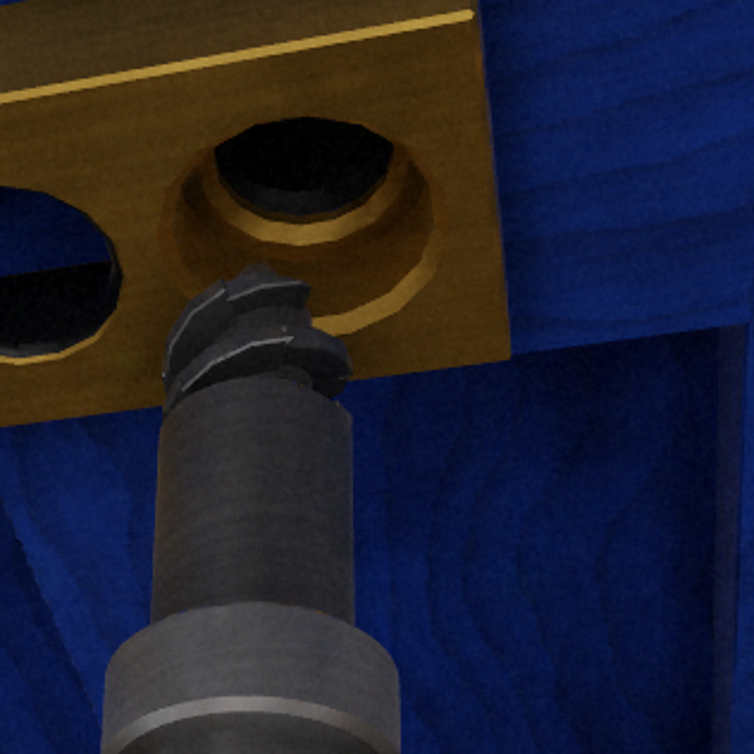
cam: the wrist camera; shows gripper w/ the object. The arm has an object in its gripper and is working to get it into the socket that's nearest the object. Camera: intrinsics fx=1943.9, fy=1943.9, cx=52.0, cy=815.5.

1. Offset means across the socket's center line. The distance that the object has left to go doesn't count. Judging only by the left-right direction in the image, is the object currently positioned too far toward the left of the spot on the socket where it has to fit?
Yes

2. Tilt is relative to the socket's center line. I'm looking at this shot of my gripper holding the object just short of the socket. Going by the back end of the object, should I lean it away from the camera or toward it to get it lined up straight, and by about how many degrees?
Toward the camera, 3.7°

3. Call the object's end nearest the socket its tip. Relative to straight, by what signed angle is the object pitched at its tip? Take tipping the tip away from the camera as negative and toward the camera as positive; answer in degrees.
+3.7°

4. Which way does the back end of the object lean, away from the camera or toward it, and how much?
Away from the camera, 3.7 degrees.

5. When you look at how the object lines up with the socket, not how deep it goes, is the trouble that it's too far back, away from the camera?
No
